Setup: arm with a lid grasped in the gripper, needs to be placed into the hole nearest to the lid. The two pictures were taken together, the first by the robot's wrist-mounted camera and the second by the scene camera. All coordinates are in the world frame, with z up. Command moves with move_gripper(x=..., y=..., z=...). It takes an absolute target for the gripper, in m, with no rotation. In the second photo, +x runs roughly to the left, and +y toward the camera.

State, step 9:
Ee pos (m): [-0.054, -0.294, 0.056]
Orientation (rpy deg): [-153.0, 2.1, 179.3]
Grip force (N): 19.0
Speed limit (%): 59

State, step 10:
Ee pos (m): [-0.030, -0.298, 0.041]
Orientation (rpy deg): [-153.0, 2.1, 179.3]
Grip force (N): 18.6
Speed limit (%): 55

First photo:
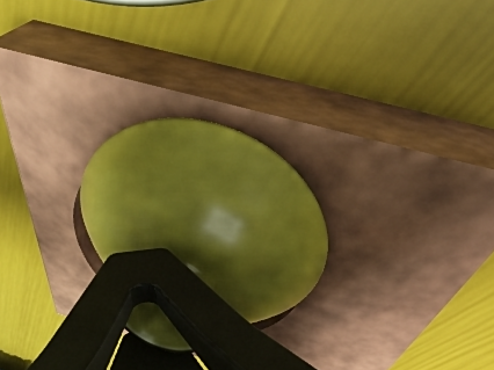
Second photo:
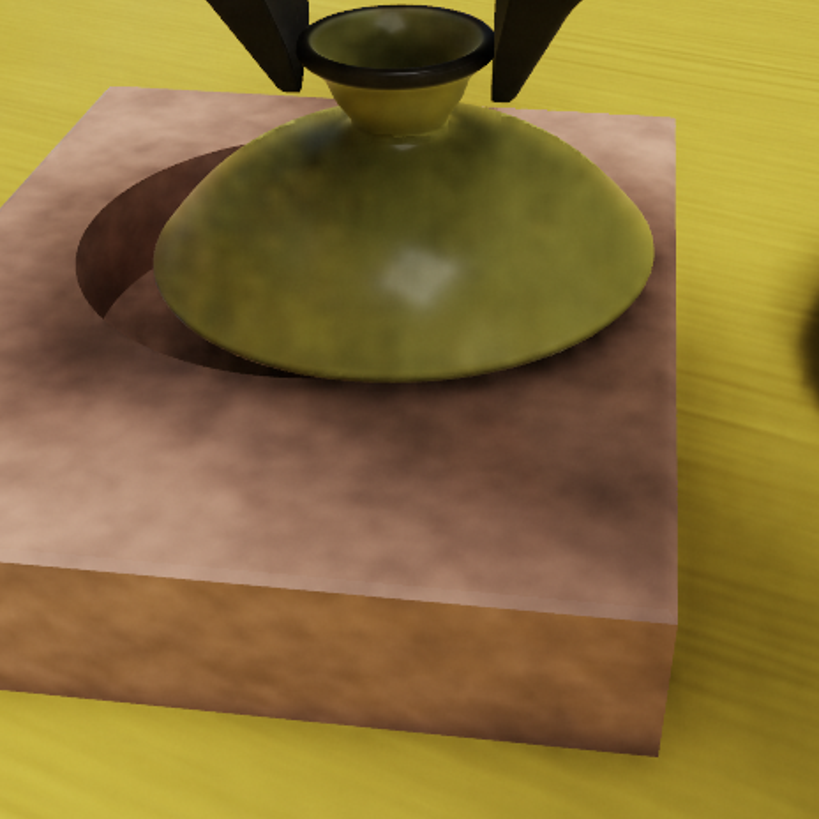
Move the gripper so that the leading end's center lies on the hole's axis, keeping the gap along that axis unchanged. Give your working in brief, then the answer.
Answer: Now at [-0.030, -0.298, 0.041]
Move by [0.012, -0.005, 0.000]
x: -0.030 + 0.012 = -0.018
y: -0.298 - 0.005 = -0.303
z: 0.041 + 0.000 = 0.041
So: move_gripper(x=-0.018, y=-0.303, z=0.041)

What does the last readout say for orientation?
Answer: [-153.0, 2.1, 179.3]
